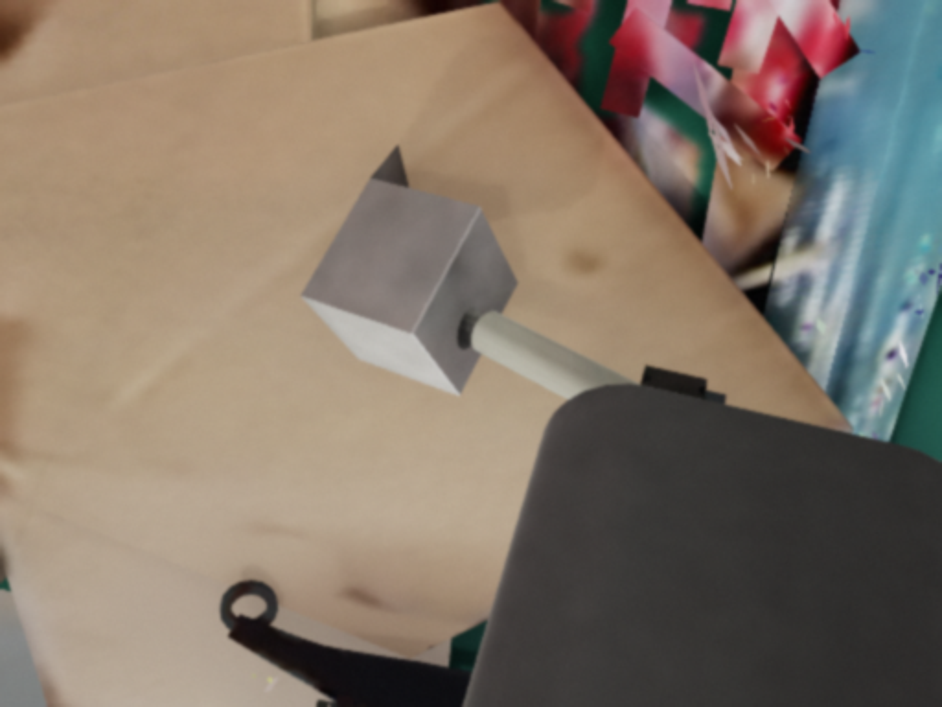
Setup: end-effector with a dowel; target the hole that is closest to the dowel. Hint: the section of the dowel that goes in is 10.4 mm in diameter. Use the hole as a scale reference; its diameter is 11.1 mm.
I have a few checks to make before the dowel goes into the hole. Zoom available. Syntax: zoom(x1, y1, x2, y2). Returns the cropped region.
zoom(390, 220, 640, 470)
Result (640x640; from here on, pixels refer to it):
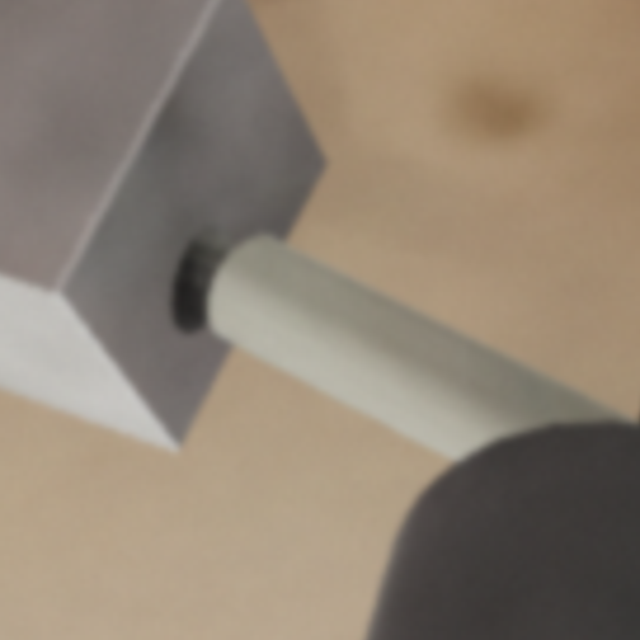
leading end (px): (235, 281)
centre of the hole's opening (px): (202, 278)
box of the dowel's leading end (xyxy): [201, 230, 267, 330]
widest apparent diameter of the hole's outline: 114 px
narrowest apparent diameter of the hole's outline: 52 px
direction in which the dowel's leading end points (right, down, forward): [-0.79, -0.43, 0.43]
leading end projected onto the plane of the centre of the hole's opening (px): (183, 264)
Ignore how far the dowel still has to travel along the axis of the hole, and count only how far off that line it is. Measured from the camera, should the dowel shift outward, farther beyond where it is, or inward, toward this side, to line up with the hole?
Outward
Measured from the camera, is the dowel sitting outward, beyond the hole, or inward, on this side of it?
Inward
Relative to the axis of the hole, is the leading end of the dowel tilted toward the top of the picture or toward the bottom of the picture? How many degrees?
8.4° up
